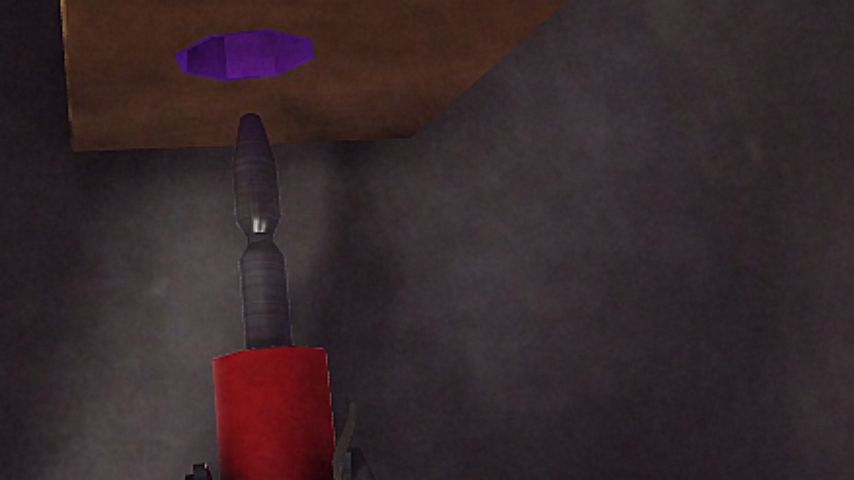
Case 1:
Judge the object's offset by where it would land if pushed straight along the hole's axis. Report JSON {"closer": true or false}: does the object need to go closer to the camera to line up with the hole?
{"closer": true}
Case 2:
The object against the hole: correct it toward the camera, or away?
toward the camera
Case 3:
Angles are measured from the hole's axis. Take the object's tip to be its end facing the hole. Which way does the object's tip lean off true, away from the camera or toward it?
Away
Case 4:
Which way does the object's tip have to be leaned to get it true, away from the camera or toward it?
Toward
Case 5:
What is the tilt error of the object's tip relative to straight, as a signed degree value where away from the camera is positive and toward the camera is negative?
+7.0°
